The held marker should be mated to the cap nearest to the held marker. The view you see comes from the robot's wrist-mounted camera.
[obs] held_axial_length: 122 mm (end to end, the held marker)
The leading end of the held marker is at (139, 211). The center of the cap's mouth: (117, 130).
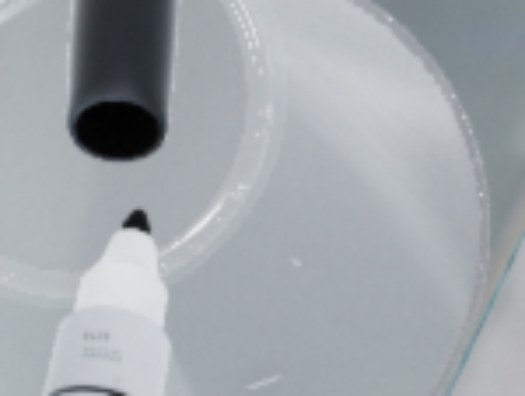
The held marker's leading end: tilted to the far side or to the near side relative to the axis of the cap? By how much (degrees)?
far side, 6°

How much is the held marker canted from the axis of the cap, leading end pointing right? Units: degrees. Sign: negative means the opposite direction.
+6

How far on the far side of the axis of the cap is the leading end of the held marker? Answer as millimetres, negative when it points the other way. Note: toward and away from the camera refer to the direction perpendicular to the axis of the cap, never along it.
-2.4
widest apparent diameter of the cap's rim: 86 px
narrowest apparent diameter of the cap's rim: 58 px
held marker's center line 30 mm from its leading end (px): (107, 376)
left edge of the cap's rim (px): (74, 128)
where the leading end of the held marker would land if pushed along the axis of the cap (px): (144, 121)
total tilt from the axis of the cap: 9°
